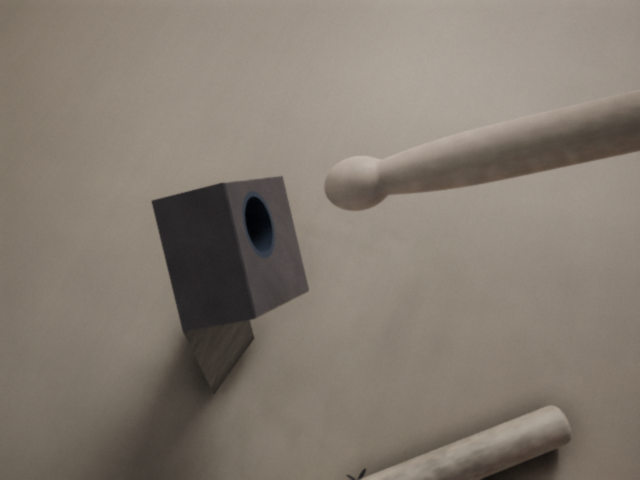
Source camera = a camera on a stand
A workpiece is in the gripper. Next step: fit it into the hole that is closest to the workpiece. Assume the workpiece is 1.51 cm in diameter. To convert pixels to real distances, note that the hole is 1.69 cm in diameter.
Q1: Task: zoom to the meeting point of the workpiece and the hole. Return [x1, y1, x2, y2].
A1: [180, 20, 540, 380]
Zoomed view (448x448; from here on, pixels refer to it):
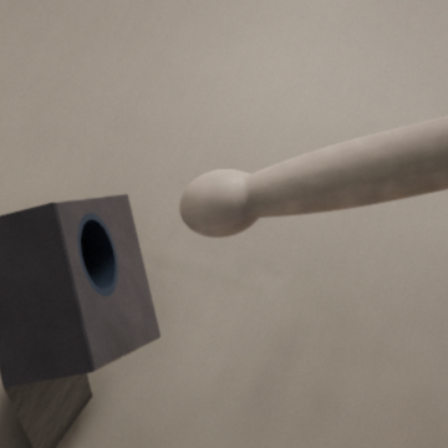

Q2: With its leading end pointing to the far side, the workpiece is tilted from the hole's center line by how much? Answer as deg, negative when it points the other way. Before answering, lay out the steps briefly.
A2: Leading end at (181,212)
50 mm back along its center line: (401,163)
If it were straight, that would be at (400,160)
The difference has a component of 0.4 px to the far side
At about 0.63 px/mm, that's 0.4 / 0.63 = 0.6 mm
Its tail end leans asin(0.6 / 50) = 1° that way, so its leading end points to the near side
Final answer: -1

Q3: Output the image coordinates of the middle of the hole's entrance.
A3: (98,254)

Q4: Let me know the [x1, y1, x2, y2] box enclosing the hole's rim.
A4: [81, 219, 115, 289]

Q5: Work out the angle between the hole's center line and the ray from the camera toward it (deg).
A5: 64°

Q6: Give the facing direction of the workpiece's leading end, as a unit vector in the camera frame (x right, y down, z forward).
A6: [-0.92, 0.18, 0.35]

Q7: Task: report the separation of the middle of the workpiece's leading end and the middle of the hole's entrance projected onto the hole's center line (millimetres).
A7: 23.0 mm

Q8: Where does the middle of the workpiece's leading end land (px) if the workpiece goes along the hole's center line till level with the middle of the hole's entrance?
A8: (92,233)
